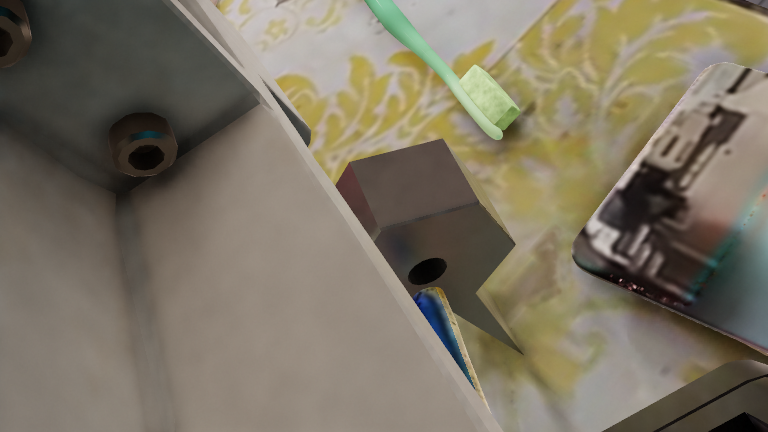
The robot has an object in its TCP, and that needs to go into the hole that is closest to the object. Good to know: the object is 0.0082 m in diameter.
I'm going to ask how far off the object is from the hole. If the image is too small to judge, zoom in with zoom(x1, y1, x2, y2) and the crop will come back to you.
zoom(340, 210, 500, 370)
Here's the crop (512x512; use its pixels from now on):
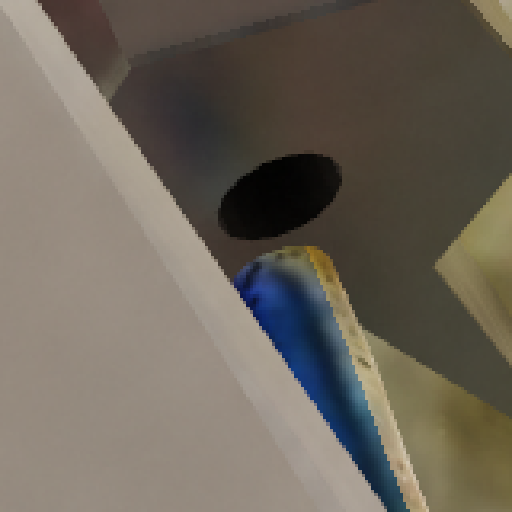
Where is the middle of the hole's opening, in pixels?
(280, 197)
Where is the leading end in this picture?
(280, 278)
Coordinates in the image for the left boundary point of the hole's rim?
(218, 226)
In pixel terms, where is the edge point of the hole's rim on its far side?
(295, 229)
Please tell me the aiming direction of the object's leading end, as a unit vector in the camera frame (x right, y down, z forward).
[-0.27, -0.74, 0.61]
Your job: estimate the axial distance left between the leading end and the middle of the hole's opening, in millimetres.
5
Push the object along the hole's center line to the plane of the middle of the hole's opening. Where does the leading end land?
(255, 224)
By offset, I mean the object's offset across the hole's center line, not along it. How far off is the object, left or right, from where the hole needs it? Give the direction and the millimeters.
3 mm left
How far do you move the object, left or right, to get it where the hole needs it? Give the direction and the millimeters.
3 mm right
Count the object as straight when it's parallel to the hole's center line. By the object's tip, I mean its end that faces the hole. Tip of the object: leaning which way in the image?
Right
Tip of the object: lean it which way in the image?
Left
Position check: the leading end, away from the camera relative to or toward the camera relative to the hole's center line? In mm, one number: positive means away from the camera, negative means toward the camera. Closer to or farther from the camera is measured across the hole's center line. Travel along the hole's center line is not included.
2
